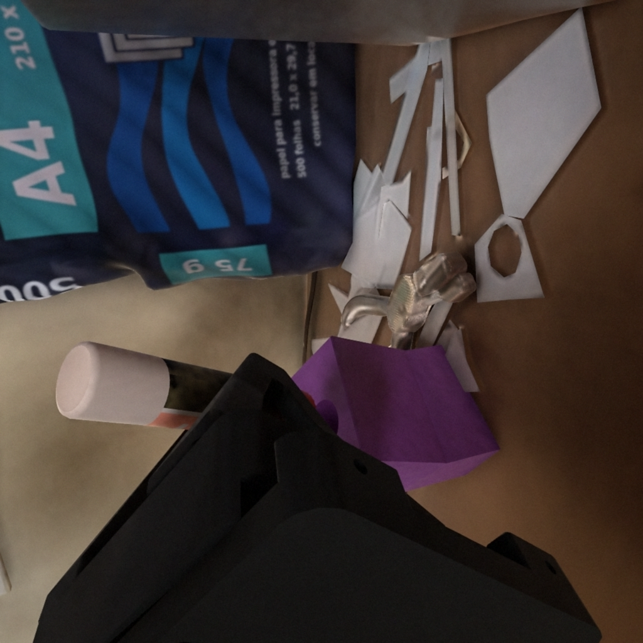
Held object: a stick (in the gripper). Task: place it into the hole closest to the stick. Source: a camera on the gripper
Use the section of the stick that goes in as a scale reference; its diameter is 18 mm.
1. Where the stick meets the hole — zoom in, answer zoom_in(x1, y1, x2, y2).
zoom_in(90, 250, 460, 620)
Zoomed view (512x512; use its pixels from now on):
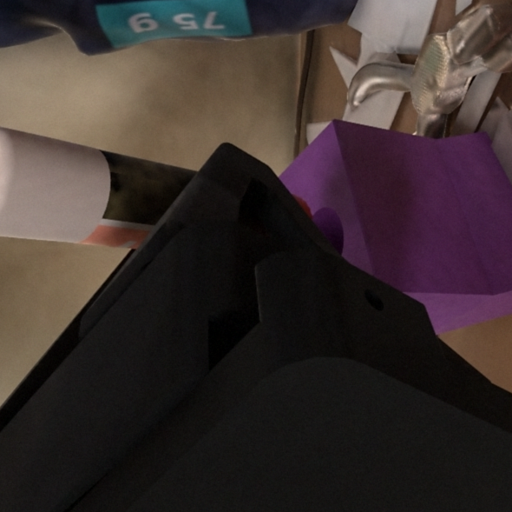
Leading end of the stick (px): (289, 227)
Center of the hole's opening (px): (323, 241)
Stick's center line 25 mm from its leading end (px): (220, 216)
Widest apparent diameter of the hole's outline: 70 px
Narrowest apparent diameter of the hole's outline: 39 px
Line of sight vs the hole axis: 55°
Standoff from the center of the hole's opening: 13.9 mm
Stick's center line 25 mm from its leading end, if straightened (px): (201, 219)
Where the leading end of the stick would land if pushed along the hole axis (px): (333, 231)
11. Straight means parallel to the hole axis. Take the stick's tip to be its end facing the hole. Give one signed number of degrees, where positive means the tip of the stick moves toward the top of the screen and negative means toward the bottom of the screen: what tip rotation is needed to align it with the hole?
2
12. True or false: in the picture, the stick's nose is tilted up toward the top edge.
False
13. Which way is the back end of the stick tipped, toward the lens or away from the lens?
Toward the lens
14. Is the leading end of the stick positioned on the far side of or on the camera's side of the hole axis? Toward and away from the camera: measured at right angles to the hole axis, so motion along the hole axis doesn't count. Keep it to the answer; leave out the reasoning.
Camera's side
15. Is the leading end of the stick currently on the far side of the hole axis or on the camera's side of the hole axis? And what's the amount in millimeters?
Camera's side, 4.1 mm
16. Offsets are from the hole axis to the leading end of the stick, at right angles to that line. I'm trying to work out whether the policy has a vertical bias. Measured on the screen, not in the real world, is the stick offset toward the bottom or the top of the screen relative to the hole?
Top
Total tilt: 18°
